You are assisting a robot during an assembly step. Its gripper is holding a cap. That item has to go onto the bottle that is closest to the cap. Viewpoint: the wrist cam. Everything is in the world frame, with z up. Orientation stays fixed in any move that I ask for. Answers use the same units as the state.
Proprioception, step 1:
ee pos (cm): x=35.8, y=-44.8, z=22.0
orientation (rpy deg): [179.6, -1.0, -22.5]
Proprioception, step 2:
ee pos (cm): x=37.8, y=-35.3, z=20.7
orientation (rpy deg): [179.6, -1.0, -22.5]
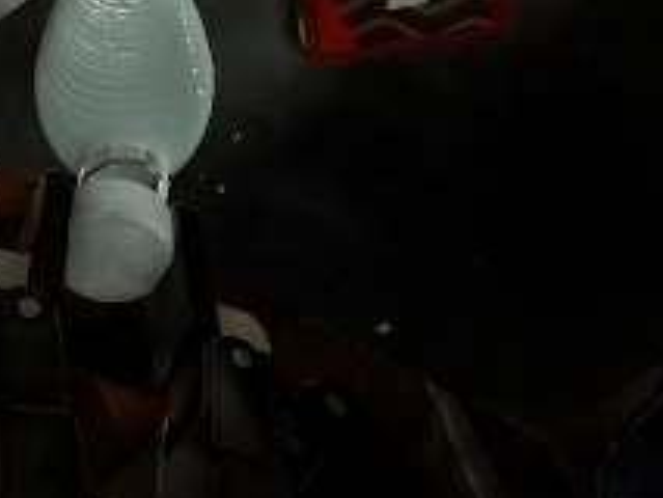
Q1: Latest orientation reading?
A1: [179.6, -1.0, -22.5]
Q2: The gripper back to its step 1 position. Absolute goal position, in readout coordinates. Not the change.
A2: x=35.8, y=-44.8, z=22.0
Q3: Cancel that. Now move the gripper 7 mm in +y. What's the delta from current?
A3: x=0.0, y=0.7, z=0.0
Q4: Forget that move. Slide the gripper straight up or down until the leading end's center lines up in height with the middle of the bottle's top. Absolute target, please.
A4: x=37.8, y=-35.3, z=19.5
